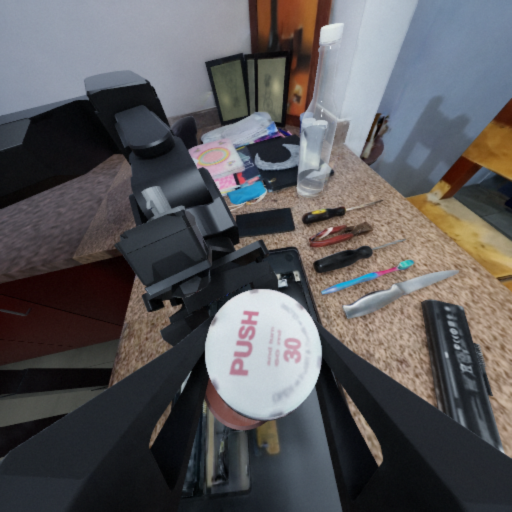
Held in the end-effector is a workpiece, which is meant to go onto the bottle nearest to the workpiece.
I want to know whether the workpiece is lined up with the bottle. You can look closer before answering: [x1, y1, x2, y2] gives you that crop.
[140, 250, 360, 470]
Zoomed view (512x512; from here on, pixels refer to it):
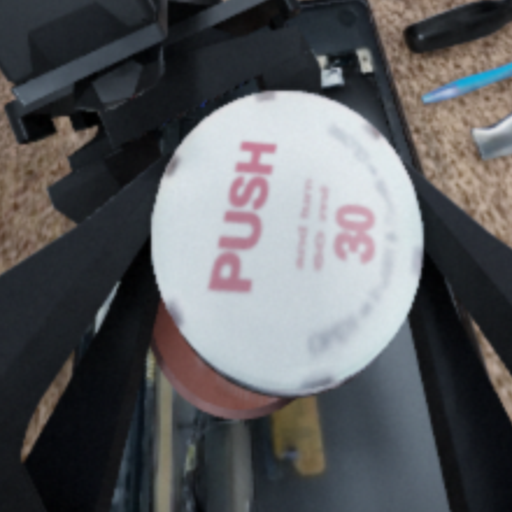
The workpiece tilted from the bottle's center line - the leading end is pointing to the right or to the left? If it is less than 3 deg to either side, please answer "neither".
Left
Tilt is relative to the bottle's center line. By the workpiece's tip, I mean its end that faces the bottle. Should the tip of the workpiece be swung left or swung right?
It should be swung right.
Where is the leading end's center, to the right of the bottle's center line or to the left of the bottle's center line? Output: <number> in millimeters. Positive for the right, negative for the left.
+11.8
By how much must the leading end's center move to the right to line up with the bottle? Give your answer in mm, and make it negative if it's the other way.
-11.8
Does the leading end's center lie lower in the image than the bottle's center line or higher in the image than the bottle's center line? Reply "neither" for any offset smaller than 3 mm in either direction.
Higher
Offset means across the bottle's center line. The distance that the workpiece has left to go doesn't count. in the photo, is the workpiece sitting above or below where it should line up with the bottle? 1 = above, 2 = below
1
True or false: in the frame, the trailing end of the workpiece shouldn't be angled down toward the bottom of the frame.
False
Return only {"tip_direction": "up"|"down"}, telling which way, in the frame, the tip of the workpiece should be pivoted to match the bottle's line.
{"tip_direction": "up"}
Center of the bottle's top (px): (241,276)
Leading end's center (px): (285,224)
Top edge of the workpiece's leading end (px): (282,110)
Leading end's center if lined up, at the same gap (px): (234,276)
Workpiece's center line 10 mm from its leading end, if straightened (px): (280,219)
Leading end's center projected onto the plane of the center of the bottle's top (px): (288,227)
